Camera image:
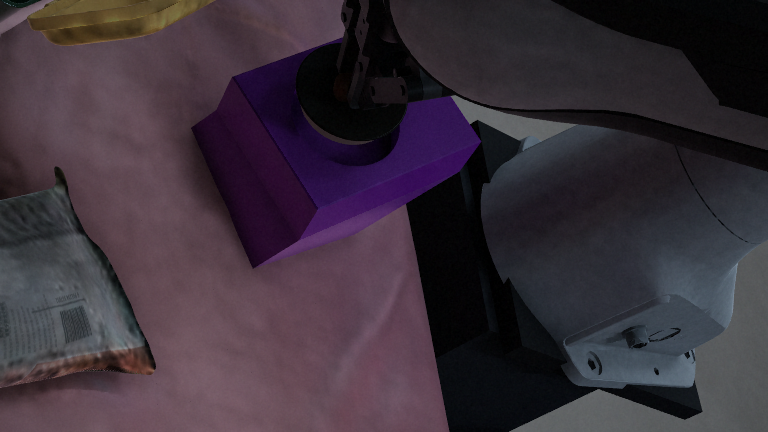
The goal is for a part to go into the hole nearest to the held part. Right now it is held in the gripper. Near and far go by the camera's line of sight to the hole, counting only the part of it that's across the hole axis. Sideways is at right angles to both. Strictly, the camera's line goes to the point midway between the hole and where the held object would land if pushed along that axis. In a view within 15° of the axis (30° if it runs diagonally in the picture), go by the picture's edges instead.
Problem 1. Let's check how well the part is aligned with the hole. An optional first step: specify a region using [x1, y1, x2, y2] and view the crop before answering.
[240, 20, 460, 240]
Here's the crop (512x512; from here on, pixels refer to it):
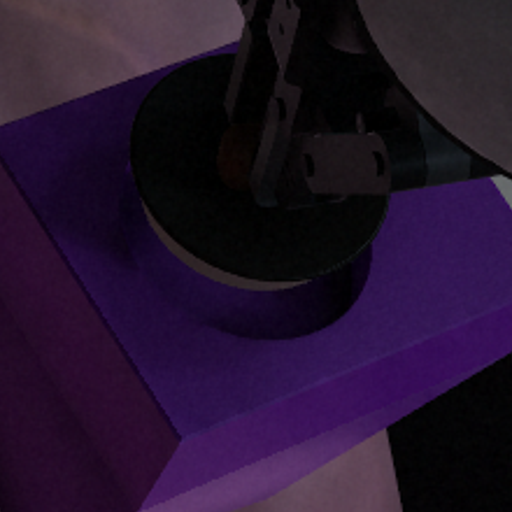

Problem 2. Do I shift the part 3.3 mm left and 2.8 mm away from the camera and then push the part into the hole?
Not yet. That move goes the wrong way. Tilt the part's rear end 3° right and 2° away from the camera, pivoting on its leading end. Move the part 3.3 mm right and 2.8 mm away from the camera. Then slide it straight in.
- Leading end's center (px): (246, 196)
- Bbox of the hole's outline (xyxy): [118, 113, 372, 339]
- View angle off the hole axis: 38°
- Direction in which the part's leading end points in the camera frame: [-0.27, 0.48, 0.84]

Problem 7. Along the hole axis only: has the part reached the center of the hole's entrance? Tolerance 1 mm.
No
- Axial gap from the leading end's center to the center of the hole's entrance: 12.5 mm
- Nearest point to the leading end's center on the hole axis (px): (264, 195)
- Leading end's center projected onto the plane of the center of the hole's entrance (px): (229, 226)
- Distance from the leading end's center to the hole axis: 4.4 mm
